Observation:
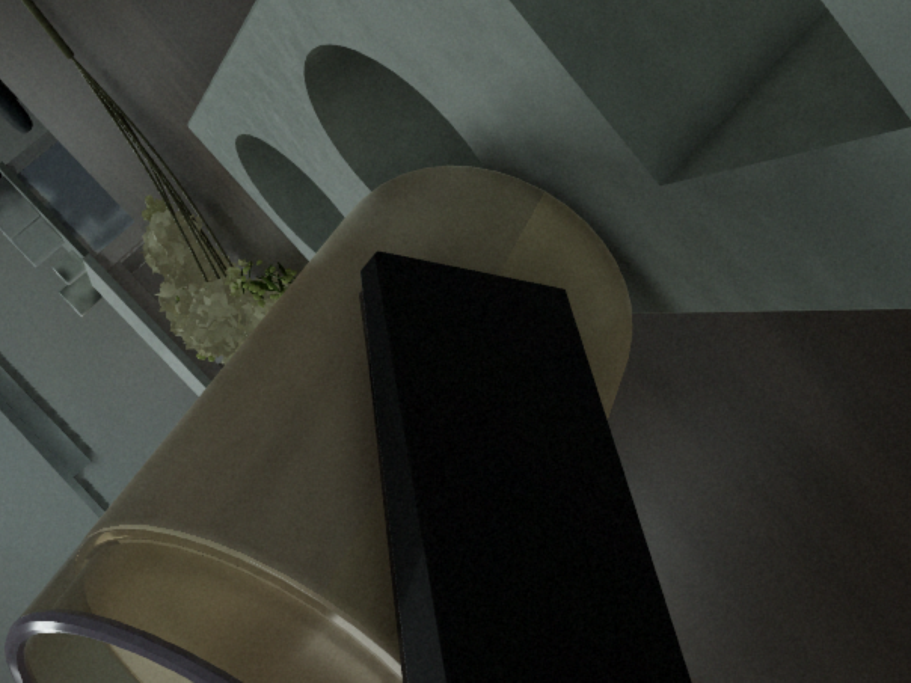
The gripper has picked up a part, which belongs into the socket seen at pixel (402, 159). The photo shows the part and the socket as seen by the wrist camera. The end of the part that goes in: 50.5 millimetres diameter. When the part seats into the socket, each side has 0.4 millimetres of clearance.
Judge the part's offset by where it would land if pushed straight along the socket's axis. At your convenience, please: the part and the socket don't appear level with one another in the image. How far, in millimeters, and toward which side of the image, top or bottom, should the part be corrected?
Toward the top, 26.3 mm
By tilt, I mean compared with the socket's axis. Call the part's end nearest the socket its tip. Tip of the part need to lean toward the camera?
Yes
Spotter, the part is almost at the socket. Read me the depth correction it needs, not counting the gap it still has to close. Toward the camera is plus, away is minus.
-13.5 mm
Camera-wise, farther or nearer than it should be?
Nearer
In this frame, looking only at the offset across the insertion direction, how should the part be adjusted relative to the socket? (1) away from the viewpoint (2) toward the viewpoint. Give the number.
1
